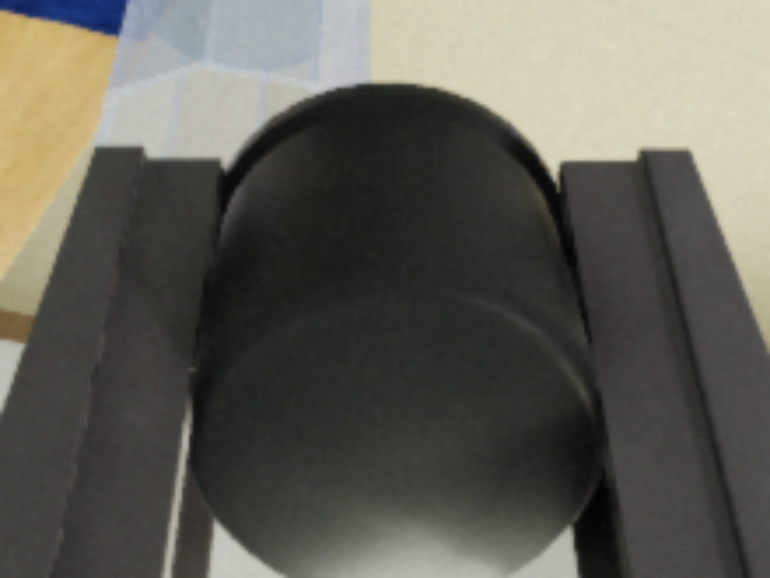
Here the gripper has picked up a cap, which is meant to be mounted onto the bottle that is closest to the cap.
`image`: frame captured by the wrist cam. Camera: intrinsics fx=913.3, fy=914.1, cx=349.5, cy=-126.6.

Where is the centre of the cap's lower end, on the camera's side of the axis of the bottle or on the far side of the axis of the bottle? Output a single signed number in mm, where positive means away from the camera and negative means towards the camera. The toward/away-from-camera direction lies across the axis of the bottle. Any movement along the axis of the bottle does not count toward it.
2

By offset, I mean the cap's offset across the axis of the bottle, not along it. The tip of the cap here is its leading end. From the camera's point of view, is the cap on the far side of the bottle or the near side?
The far side

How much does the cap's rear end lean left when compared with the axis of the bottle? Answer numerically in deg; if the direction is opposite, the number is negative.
2

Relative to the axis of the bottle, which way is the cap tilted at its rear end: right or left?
left

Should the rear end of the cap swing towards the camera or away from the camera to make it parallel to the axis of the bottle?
away

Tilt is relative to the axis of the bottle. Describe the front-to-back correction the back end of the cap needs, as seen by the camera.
Leaning away from the camera
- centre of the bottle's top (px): [229, 146]
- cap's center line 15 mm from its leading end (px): [391, 352]
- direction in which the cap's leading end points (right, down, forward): [0.01, -0.30, 0.95]
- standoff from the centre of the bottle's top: 10 mm
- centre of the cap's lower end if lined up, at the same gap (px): [220, 228]
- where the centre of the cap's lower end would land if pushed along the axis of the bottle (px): [384, 159]
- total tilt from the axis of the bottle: 25°
